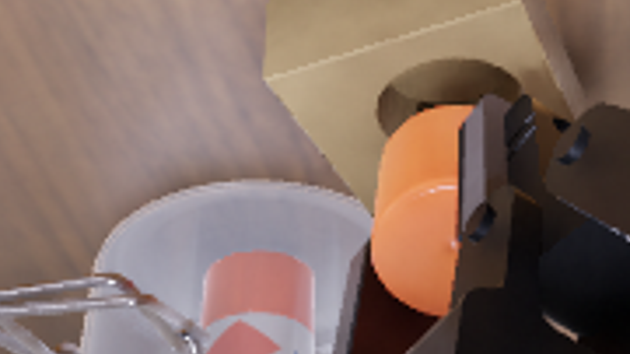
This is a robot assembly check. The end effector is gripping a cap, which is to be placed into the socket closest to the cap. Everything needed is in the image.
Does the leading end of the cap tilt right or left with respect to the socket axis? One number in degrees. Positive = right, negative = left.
3
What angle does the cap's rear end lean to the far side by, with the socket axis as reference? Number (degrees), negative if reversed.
-22
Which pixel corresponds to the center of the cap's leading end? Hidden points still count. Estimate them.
(457, 173)
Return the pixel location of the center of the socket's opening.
(452, 110)
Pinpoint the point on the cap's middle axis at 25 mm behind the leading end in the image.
(455, 254)
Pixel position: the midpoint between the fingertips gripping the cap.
(467, 225)
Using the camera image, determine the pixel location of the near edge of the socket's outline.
(448, 58)
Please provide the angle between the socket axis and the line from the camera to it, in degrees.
49°
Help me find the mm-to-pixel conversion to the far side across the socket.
3.5
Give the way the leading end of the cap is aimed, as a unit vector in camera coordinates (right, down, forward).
[-0.06, -0.50, 0.87]
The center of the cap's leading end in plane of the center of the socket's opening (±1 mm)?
No
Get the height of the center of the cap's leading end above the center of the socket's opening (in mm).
15.1 mm
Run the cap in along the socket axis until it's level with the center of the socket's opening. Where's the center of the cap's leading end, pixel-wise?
(452, 109)
